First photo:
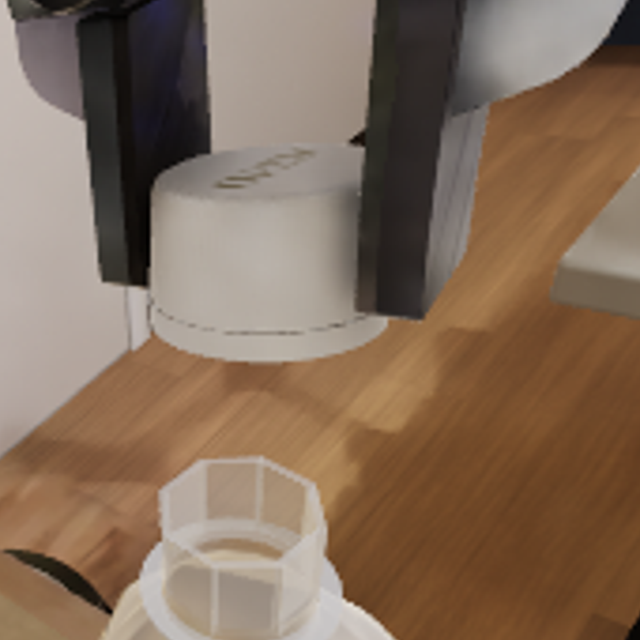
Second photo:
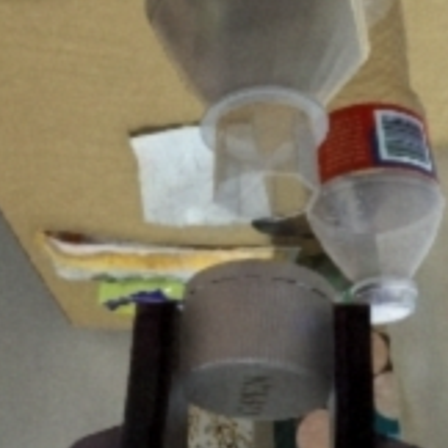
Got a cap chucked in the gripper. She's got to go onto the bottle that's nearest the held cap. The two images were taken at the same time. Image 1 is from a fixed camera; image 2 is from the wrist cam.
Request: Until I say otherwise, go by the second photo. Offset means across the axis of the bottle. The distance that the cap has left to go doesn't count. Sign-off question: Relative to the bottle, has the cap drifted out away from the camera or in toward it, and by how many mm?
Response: In toward the camera, 10 mm
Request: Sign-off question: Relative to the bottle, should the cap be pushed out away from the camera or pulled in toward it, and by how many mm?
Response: Out away from the camera, 10 mm
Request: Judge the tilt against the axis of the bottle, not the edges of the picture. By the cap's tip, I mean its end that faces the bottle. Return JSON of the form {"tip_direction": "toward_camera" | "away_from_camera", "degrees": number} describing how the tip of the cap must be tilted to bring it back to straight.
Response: {"tip_direction": "toward_camera", "degrees": 9.8}
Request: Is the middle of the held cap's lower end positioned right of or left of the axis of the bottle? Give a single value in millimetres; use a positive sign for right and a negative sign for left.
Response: -2
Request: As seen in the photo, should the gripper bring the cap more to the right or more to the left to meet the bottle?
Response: It should bring it more to the right.
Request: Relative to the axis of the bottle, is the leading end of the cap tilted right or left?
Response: right
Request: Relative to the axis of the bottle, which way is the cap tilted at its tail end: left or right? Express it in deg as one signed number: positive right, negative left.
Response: -4.0
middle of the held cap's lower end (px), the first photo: [263, 316]
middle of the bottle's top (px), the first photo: [239, 509]
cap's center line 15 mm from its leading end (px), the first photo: [269, 213]
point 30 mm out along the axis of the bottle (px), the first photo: [243, 357]
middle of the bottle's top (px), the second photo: [266, 197]
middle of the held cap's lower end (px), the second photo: [259, 299]
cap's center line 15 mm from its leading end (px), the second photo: [255, 366]
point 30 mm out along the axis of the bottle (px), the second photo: [270, 317]
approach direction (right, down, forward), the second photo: [-0.03, -0.84, 0.55]
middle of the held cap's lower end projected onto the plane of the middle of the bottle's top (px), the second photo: [256, 175]
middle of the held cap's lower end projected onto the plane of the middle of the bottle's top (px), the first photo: [257, 465]
